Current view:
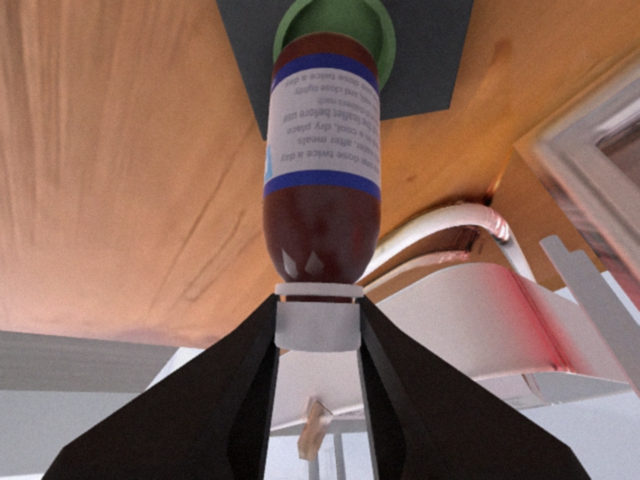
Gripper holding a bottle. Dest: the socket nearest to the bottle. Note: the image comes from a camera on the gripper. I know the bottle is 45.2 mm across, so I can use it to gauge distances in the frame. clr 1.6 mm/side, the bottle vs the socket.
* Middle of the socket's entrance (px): [334, 61]
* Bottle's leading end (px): [325, 73]
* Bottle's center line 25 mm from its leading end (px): [324, 124]
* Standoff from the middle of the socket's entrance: 10.5 mm
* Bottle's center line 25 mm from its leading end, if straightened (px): [331, 104]
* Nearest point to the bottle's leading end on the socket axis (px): [337, 71]
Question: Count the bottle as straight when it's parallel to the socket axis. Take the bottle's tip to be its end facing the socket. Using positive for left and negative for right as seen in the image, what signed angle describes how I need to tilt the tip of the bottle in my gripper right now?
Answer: 12°
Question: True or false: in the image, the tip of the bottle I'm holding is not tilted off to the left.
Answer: True
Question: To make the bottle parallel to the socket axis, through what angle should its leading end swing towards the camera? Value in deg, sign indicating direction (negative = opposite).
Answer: -22
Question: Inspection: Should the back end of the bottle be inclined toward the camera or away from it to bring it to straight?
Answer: The back end should be inclined 22° toward the camera.
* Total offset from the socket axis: 5.1 mm
